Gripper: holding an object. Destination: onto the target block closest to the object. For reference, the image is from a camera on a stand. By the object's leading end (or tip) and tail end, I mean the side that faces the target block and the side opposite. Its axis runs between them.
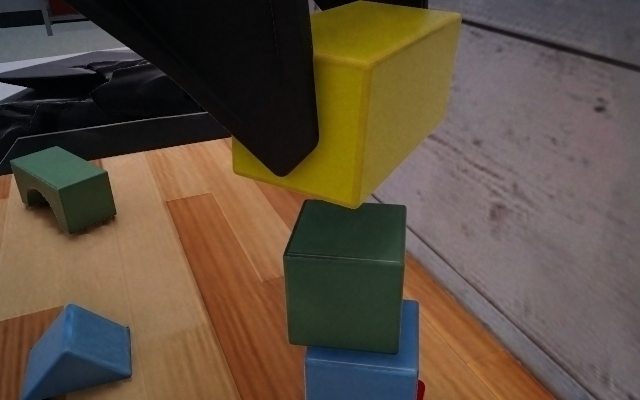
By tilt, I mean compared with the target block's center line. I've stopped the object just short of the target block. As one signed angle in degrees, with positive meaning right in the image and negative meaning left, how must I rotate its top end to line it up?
-4°
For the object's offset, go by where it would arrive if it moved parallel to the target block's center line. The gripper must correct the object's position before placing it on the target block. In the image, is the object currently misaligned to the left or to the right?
To the right
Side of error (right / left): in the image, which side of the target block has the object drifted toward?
Right
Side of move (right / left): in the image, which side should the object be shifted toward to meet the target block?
Left
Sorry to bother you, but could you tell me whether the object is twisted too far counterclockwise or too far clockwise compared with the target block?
Clockwise
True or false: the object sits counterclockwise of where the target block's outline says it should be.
False.
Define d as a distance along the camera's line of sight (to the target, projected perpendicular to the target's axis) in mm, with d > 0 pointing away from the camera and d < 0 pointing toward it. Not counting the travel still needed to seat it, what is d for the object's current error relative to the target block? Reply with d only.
3
